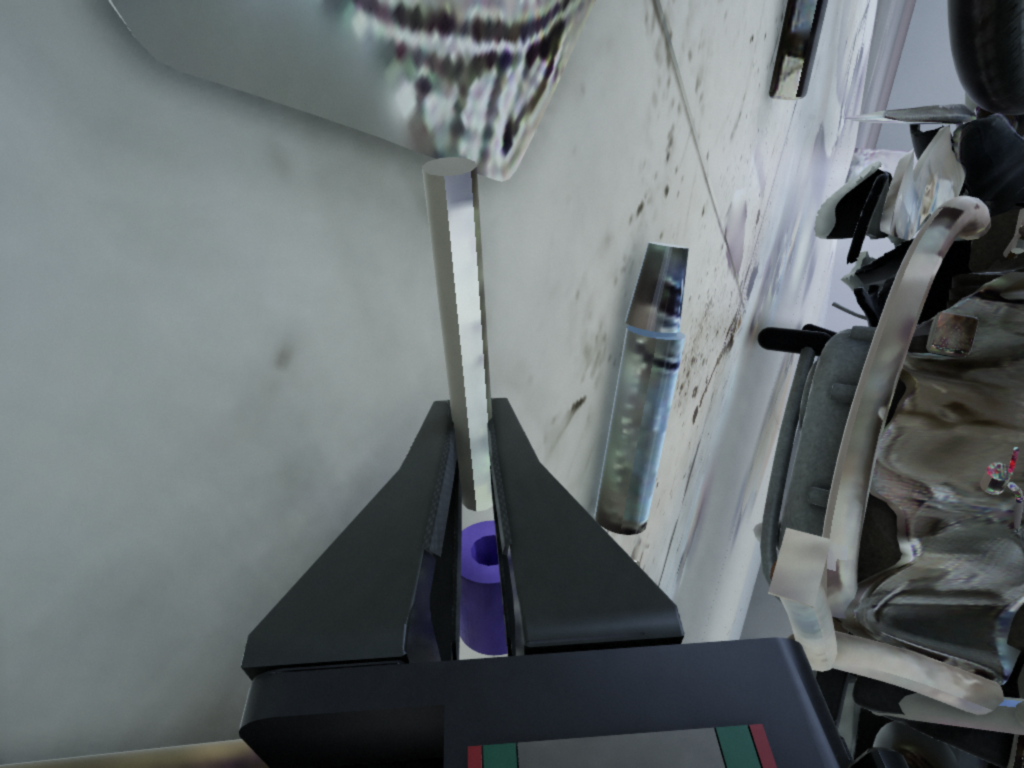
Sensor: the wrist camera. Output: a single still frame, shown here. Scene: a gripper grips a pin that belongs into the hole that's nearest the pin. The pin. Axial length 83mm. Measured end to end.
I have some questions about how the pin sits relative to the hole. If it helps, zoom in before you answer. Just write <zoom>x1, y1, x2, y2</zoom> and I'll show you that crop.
<zoom>380, 370, 620, 610</zoom>
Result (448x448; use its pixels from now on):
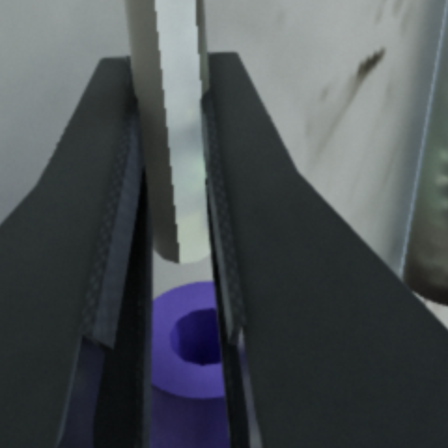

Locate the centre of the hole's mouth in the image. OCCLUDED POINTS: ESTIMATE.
(207, 336)

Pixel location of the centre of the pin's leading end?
(185, 237)

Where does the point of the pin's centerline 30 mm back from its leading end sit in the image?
(169, 70)

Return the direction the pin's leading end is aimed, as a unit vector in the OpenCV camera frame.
[0.03, 0.78, 0.63]

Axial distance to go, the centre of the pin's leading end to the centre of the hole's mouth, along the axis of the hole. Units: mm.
16.4 mm

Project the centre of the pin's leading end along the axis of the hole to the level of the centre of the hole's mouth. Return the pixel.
(192, 324)

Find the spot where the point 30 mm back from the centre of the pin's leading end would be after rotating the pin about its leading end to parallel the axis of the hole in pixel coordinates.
(169, 49)

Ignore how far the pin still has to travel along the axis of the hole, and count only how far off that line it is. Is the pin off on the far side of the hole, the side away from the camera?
Yes

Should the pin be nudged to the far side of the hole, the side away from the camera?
No

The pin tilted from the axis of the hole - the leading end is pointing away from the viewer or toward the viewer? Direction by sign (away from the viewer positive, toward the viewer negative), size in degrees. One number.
8.2

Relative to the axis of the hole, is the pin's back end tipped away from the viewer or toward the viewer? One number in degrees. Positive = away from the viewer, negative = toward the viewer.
-8.2

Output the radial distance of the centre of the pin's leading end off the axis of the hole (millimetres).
3.2 mm
